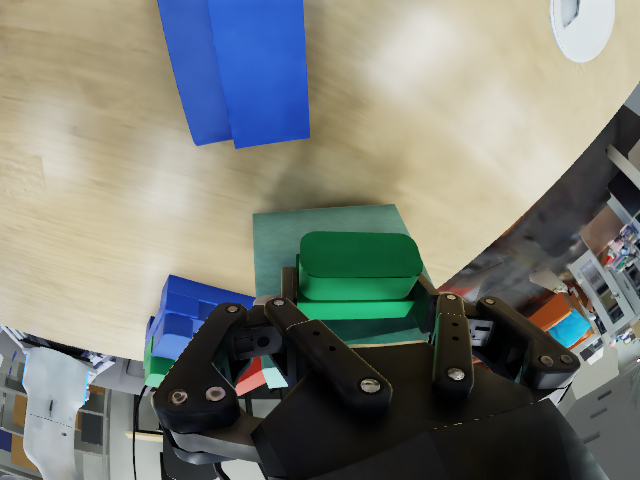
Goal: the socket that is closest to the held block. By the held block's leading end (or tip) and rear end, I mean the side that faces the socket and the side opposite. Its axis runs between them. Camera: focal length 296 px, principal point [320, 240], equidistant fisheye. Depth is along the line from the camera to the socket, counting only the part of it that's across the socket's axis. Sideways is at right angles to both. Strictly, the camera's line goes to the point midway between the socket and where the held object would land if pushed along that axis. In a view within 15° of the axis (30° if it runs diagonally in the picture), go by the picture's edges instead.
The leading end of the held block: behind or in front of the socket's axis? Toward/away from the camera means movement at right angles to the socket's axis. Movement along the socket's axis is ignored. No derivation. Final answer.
behind

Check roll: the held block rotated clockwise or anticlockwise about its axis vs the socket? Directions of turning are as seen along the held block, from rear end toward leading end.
clockwise

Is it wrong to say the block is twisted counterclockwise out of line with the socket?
Yes

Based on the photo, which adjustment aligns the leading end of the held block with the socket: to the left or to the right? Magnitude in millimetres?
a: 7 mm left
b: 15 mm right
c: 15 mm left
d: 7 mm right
b

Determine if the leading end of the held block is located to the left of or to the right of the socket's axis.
left
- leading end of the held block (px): [349, 295]
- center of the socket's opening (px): [372, 308]
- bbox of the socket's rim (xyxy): [311, 277, 431, 344]
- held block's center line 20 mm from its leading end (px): [355, 276]
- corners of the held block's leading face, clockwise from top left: [295, 272], [396, 273], [405, 317], [295, 319]
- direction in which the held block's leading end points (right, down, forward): [-0.08, 0.65, 0.75]
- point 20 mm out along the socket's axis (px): [380, 290]
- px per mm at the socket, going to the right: 1.7
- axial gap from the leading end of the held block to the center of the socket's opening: 4 mm
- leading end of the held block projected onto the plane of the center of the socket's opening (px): [348, 298]
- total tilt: 1°
